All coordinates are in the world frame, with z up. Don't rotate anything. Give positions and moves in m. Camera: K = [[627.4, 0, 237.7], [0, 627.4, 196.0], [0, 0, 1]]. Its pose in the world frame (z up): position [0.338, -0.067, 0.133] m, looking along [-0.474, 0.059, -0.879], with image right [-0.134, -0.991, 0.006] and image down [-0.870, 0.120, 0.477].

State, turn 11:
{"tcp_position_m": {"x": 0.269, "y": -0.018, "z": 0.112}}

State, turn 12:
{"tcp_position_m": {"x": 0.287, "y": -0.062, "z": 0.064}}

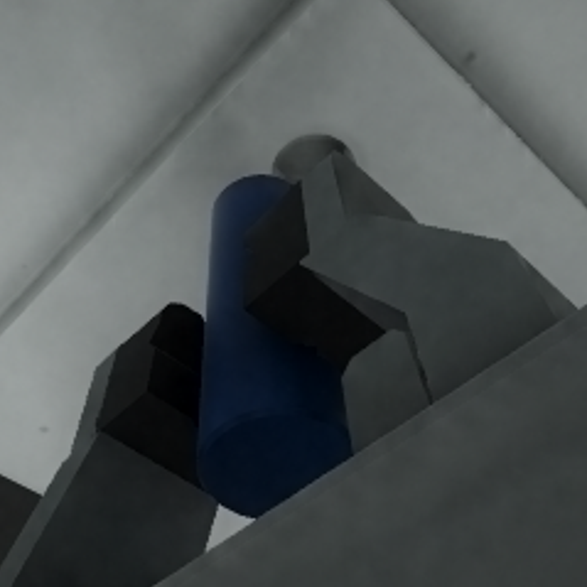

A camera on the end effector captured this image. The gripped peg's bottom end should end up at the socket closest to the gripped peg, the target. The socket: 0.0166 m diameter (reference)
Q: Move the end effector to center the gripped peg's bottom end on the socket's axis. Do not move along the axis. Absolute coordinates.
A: {"x": 0.283, "y": -0.073, "z": 0.064}
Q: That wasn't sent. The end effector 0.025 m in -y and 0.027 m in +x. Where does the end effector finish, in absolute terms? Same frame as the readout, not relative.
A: {"x": 0.314, "y": -0.087, "z": 0.064}
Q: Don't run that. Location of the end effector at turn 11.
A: {"x": 0.269, "y": -0.018, "z": 0.112}
